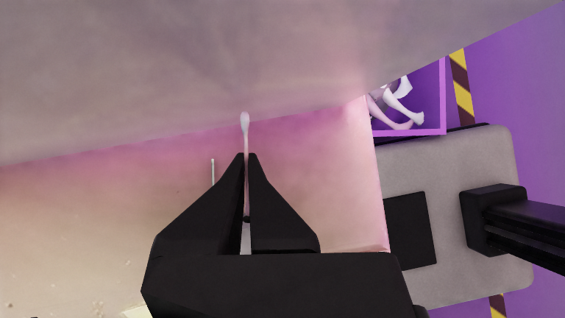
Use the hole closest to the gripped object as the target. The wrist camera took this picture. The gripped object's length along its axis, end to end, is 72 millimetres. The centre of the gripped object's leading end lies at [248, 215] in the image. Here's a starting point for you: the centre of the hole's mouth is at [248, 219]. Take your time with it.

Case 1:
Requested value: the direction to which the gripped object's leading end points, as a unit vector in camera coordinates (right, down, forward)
[-0.04, 0.74, 0.67]
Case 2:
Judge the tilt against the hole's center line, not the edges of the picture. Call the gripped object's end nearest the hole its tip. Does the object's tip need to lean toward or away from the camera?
It needs to lean toward the camera.
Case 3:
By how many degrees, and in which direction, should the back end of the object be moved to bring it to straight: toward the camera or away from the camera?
15.2°, away from the camera
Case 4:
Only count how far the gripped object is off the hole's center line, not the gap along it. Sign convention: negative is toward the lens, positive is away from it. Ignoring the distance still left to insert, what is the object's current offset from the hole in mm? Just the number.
3.1
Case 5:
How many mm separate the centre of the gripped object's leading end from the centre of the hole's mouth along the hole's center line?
0.6 mm
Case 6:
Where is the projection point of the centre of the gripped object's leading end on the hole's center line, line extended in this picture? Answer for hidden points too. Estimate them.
[248, 218]
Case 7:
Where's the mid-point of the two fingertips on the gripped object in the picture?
[246, 161]
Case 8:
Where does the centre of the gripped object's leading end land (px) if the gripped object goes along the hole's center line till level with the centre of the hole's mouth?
[248, 215]
